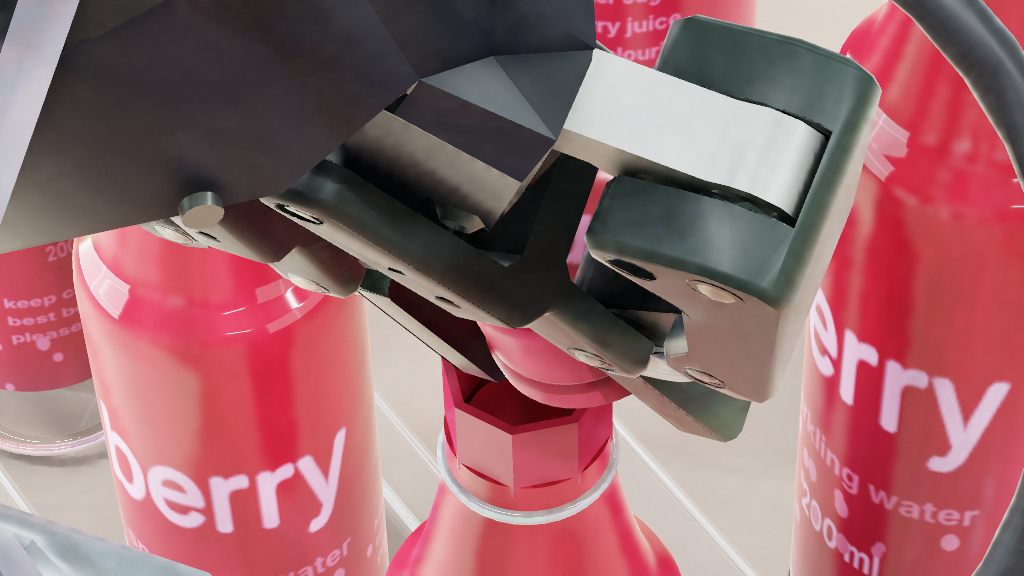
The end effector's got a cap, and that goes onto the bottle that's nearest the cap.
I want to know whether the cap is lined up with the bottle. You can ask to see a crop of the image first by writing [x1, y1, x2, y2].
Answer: [390, 66, 900, 576]
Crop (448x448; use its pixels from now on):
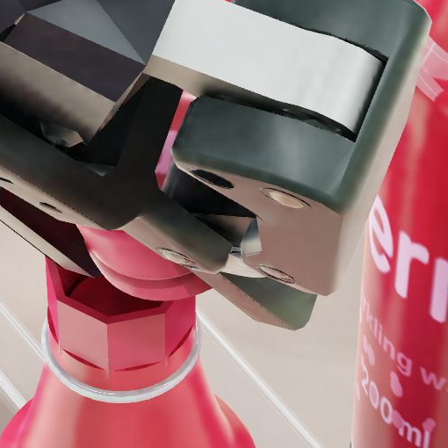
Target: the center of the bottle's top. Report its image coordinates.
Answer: (120, 264)
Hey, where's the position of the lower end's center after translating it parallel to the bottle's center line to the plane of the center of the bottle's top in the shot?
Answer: (180, 283)
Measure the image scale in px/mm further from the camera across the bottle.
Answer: 4.9
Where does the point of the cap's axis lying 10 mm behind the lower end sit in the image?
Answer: (160, 183)
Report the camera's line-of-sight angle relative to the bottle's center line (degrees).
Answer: 39 degrees
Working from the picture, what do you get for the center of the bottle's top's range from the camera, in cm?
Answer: 44.2 cm
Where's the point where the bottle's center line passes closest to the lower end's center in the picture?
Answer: (118, 200)
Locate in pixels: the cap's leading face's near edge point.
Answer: (184, 298)
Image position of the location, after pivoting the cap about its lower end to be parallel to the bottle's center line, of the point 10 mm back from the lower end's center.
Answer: (180, 177)
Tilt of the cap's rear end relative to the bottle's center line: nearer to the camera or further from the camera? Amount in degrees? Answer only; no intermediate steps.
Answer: nearer, 5 degrees
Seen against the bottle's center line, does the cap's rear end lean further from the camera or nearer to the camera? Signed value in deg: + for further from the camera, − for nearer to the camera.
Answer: -5
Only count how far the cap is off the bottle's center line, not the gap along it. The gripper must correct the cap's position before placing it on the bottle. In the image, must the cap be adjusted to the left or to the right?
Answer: To the left
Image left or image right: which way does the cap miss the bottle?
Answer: Image right
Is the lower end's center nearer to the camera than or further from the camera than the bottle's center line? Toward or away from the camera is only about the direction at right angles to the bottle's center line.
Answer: nearer
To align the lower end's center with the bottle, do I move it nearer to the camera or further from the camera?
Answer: further
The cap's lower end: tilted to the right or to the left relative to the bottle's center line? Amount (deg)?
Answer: right, 18 degrees
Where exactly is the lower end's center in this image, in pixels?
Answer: (180, 219)
